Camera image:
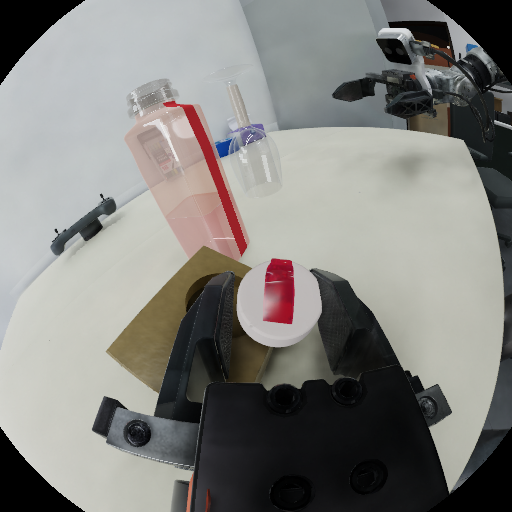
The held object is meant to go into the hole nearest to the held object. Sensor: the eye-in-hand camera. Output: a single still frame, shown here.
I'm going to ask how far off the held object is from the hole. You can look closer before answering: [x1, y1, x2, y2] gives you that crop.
[160, 220, 430, 490]
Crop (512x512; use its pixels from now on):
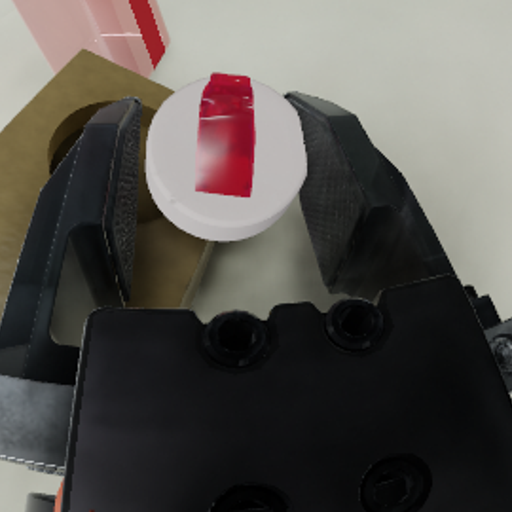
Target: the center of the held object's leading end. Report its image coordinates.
(223,164)
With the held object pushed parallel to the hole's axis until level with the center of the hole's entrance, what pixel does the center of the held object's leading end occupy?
(213,183)
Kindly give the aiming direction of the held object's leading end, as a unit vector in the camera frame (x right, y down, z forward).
[-0.01, 0.54, 0.84]
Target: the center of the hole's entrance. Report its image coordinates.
(122,156)
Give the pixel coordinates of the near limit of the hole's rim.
(93,219)
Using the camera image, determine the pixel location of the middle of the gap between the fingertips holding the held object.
(222,100)
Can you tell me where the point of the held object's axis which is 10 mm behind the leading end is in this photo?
(228,150)
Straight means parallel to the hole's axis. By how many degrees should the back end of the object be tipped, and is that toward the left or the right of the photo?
7°, toward the right.
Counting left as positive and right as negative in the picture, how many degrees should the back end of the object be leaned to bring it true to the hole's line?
-7°
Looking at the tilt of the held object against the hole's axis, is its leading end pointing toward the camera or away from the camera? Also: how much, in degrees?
17 degrees away
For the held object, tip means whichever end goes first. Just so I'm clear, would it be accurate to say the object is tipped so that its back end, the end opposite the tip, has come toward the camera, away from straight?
Yes
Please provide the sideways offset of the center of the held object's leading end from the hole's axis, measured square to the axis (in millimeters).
26.1
